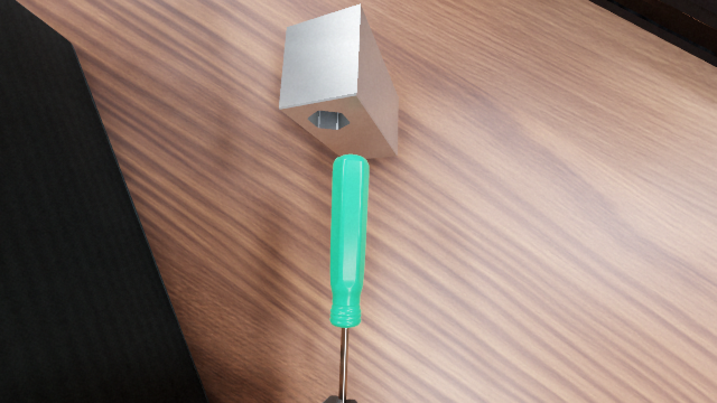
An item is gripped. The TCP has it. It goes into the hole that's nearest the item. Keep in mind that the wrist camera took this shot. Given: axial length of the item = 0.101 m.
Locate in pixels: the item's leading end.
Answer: [351, 156]
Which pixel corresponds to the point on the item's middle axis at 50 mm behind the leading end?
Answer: [345, 318]
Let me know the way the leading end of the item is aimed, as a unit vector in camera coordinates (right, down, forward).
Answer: [0.03, -0.99, 0.13]
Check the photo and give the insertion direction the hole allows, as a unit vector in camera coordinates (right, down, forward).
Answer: [0.04, -0.98, 0.17]
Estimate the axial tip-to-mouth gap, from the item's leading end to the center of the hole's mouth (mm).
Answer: 13.0 mm
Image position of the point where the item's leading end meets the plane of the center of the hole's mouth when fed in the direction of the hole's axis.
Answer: [353, 118]
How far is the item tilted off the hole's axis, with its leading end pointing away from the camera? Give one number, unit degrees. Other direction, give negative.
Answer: -3
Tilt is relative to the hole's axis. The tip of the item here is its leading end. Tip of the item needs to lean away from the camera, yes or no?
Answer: Yes
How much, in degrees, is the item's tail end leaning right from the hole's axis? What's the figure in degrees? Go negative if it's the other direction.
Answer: 0
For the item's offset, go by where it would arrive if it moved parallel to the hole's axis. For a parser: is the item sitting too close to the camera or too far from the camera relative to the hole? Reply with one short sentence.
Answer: It is too close to the camera.
